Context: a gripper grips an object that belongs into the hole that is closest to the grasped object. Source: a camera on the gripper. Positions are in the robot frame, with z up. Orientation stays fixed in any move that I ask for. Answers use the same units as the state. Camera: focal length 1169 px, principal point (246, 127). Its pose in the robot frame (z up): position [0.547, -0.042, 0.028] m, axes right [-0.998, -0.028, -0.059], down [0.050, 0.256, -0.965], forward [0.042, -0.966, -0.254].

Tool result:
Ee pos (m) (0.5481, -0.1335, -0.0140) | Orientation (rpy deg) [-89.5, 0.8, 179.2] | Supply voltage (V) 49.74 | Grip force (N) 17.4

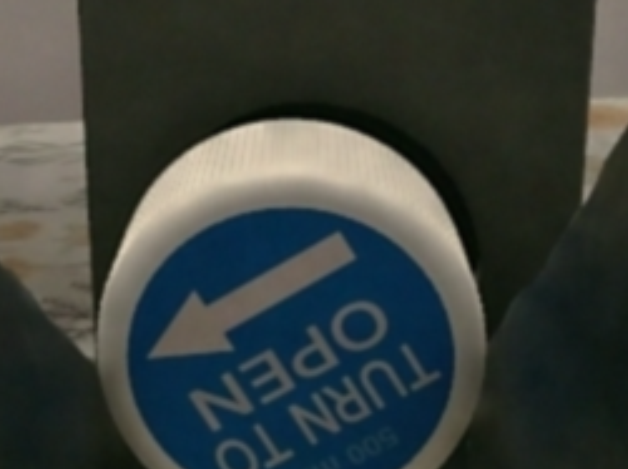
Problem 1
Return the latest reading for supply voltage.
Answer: 49.74 V
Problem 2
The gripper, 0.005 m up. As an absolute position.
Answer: (0.5481, -0.1335, -0.0090)
